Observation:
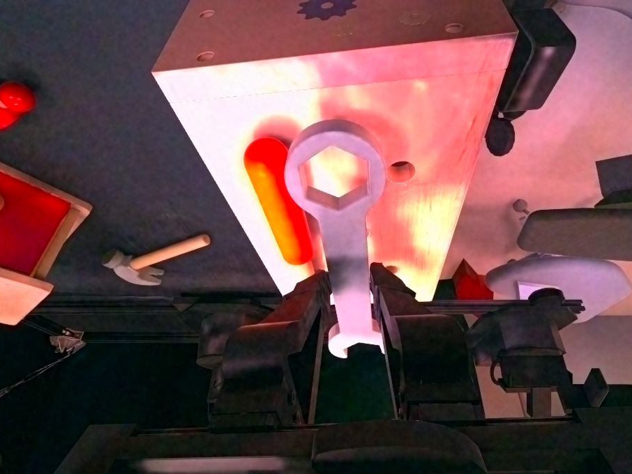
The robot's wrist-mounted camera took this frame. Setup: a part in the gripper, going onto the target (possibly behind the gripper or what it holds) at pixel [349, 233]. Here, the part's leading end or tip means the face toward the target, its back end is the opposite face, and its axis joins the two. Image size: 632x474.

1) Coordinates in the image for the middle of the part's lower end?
(348, 272)

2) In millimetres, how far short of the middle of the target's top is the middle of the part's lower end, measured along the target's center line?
33.6 mm

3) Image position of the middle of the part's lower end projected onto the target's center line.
(349, 282)

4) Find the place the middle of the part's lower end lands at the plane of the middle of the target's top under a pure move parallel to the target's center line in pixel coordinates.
(348, 222)

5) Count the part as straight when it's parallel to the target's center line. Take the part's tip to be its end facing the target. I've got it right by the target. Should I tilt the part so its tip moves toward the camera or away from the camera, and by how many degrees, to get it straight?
Tip toward the camera, 10.4°

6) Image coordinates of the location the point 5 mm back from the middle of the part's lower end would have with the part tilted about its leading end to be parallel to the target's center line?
(348, 280)

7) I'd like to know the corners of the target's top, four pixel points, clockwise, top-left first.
(148, 71), (521, 30), (432, 301), (287, 306)

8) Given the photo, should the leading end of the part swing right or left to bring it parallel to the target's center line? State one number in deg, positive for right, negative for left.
0.1

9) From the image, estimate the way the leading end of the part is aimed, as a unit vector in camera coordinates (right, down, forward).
[0.01, -0.75, 0.66]

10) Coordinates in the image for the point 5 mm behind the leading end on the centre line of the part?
(348, 279)

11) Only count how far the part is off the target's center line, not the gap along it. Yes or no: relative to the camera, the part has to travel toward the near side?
No

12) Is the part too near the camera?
Yes
